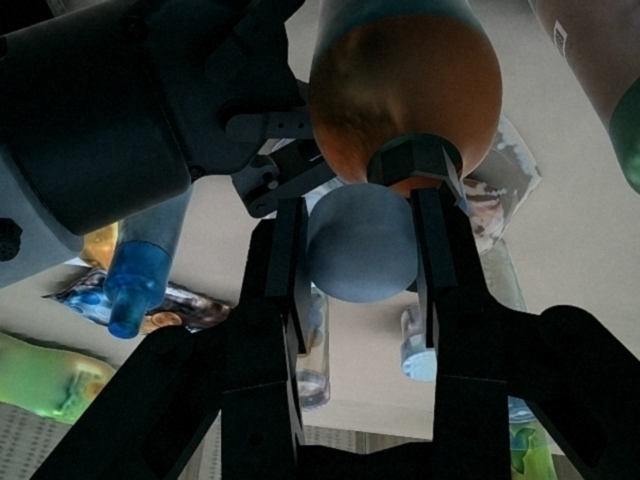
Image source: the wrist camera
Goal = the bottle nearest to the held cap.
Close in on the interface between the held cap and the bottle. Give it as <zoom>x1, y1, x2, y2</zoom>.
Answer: <zoom>160, 10, 510, 360</zoom>
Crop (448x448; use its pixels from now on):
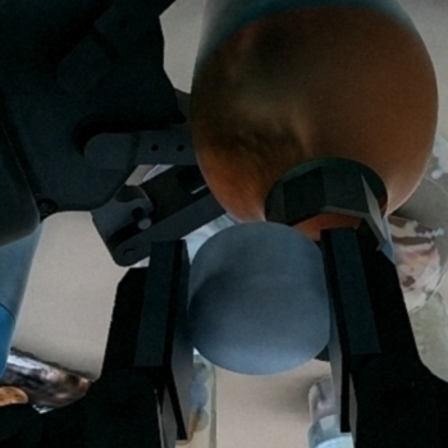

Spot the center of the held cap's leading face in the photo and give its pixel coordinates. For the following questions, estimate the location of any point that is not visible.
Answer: [257, 272]

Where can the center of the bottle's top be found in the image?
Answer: [329, 248]

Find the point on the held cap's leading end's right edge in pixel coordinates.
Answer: [326, 265]

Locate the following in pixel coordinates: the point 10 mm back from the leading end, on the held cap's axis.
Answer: [259, 305]

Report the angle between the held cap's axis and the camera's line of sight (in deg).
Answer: 42

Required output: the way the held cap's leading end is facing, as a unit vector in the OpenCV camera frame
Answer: [0.03, -0.69, 0.72]

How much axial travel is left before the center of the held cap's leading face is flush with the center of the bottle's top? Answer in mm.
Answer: 3.6 mm

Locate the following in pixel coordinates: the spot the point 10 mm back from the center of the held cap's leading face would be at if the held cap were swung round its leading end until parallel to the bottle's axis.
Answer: [259, 306]

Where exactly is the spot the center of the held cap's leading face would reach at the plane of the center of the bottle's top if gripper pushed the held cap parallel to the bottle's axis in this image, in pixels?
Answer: [257, 261]

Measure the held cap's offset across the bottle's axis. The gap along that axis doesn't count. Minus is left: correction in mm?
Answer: 16.0 mm

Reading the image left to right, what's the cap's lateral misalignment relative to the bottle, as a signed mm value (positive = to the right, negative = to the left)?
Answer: -16.0 mm

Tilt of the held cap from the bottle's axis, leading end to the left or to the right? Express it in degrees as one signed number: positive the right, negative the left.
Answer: +1

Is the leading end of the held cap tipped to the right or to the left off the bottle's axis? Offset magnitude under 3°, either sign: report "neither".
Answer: neither

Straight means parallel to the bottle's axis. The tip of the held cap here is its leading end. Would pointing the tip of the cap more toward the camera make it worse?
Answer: No

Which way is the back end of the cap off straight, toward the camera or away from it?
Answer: Toward the camera, by 3°.

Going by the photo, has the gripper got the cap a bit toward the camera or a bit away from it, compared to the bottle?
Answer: A bit away from the camera, 1.3 mm.

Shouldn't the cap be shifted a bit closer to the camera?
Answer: Yes

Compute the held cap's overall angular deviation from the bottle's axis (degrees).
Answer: 3
